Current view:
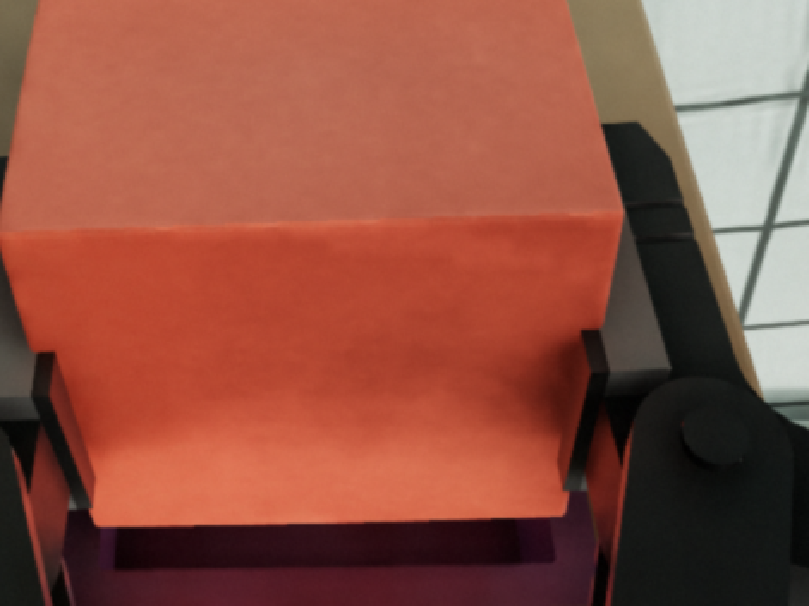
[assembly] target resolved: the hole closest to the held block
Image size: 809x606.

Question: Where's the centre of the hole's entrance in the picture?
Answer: (317, 369)
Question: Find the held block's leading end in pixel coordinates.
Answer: (318, 341)
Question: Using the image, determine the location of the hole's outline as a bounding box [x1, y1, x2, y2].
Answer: [98, 206, 558, 569]
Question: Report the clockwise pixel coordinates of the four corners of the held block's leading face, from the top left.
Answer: (127, 204), (502, 185), (567, 519), (93, 535)
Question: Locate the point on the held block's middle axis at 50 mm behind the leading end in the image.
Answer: (295, 23)
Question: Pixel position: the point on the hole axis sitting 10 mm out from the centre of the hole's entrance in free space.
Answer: (321, 328)
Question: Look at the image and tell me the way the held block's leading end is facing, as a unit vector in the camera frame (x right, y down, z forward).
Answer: [0.09, 0.72, 0.69]
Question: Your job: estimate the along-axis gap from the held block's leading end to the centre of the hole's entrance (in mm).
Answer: 5.8 mm
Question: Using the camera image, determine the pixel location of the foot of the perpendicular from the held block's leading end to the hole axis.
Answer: (319, 346)
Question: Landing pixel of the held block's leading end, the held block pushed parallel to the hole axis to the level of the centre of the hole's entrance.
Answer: (316, 365)
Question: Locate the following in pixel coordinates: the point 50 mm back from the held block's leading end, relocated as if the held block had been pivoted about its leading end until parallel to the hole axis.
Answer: (342, 62)
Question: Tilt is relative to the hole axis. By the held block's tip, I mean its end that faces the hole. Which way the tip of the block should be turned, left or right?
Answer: It should be turned to the left.
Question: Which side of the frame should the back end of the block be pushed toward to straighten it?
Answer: Right
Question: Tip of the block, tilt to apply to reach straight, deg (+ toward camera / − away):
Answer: -5.6°
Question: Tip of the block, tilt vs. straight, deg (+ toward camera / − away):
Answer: 5.6°
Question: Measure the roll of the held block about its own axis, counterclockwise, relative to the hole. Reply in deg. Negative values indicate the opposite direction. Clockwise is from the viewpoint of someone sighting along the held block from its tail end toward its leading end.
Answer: -0.9
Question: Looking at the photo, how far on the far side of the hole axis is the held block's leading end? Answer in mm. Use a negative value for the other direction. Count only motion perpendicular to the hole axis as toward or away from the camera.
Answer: +0.6
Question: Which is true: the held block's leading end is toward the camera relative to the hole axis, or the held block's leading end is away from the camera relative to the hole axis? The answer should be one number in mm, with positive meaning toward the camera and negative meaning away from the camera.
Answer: -0.6
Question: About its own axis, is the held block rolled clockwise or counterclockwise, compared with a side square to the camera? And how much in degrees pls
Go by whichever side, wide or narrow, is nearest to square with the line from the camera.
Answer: Clockwise, 1.4°
